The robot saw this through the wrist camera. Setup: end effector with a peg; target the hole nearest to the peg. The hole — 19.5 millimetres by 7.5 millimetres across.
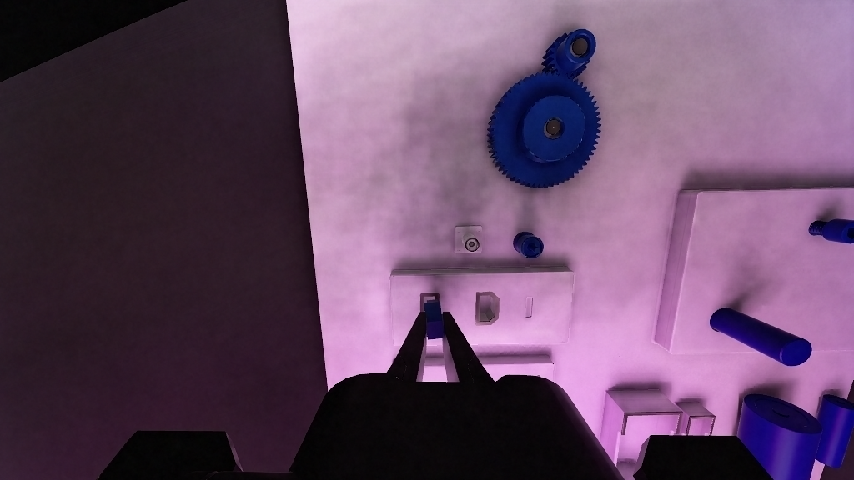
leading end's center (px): (433, 313)
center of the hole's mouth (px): (430, 310)
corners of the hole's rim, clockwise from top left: (423, 296), (435, 296), (435, 323), (424, 324)
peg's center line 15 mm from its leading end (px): (434, 322)
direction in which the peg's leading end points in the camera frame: [-0.01, -0.08, 1.00]
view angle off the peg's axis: 19°
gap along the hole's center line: 0.0057 m
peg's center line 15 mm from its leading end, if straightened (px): (434, 326)
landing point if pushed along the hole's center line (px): (433, 309)
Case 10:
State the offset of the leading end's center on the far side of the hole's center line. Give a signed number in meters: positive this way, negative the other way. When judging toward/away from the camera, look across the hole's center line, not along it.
-0.0003
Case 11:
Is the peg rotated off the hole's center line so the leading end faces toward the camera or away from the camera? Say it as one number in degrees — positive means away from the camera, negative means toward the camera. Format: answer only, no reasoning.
7
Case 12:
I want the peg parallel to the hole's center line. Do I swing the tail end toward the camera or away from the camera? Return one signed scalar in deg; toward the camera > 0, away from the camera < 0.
-7
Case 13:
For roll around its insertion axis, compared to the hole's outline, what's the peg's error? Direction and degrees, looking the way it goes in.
Counterclockwise 6°
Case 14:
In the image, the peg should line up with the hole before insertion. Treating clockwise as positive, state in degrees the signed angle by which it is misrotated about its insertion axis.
-6°
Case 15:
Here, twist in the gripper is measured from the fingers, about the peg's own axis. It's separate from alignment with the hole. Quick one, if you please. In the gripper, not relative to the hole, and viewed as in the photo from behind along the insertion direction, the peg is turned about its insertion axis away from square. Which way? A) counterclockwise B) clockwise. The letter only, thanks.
A
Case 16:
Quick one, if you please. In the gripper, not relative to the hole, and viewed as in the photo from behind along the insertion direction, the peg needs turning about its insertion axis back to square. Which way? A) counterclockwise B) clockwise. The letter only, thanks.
B
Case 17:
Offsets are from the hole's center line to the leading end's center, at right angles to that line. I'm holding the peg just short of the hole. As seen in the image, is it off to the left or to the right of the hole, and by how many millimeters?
To the right, 2.2 mm
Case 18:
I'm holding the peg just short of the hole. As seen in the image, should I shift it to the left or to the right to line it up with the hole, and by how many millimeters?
To the left, 2.2 mm
